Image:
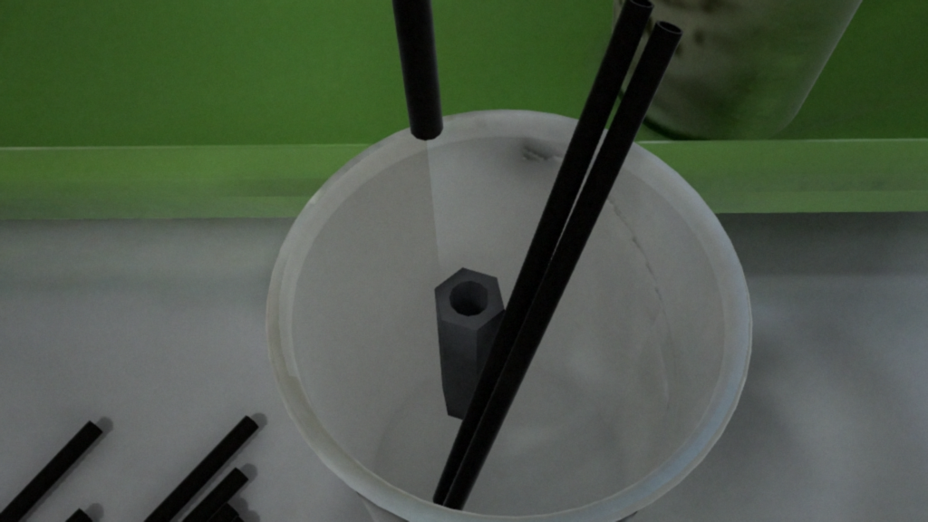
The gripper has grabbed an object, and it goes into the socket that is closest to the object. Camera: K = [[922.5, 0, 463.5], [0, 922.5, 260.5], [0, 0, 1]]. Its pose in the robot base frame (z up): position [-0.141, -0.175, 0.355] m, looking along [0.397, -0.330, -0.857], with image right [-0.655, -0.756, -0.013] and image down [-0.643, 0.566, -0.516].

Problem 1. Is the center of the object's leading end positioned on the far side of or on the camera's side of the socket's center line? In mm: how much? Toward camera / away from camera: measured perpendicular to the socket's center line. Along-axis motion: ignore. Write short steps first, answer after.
Leading end at x=426, y=127, socket at x=469, y=298
Gap along the axis ≈ 59.9 mm
Pushed straight in, it lands at x=442, y=337
Its miss has a component of 37.6 px towards the camera
Scale that way ≈ 4.8 px/mm
Offset = 37.6 / 4.8 = 7.8 mm
Answer: Camera's side, 7.8 mm
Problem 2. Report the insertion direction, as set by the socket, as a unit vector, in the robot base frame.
[0.00, 0.00, -1.00]
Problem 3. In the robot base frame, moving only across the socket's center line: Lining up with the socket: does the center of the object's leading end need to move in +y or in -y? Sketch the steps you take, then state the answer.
Move right ≈ 5.4 mm, along [-0.62, -0.78, 0.00]
Move away from the camera ≈ 7.8 mm, along [0.78, -0.62, 0.00]
y: 5.4 × -0.78 + 7.8 × -0.62 = -9.0 mm
Answer: -y
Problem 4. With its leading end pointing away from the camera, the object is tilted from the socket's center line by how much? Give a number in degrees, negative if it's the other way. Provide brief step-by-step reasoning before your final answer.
Leading end at x=426, y=127
10 mm back along its center line: x=420, y=73
If it were straight, that would be at x=422, y=72
The difference has a component of 0.6 px towards the camera
At about 6.38 px/mm, that's 0.6 / 6.38 = 0.1 mm
Its tail end leans asin(0.1 / 10) = 1° that way, so its leading end points away from the camera
Answer: +1
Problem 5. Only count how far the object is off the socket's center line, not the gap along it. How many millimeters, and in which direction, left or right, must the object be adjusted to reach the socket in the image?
5.4 mm, right
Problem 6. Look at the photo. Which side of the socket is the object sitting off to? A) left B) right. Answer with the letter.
A
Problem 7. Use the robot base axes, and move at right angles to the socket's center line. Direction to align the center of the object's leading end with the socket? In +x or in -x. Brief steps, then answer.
Move right ≈ 5.4 mm, along [-0.62, -0.78, 0.00]
Move away from the camera ≈ 7.8 mm, along [0.78, -0.62, 0.00]
x: 5.4 × -0.62 + 7.8 × 0.78 = 2.7 mm
Answer: +x
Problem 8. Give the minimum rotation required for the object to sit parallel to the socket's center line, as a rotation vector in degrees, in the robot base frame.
[2, -1, 0]
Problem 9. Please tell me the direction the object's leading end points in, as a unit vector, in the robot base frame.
[-0.01, -0.03, -1.00]
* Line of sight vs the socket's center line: 29°
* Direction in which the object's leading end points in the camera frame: [0.04, 0.51, 0.86]
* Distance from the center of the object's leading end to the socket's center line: 9.5 mm
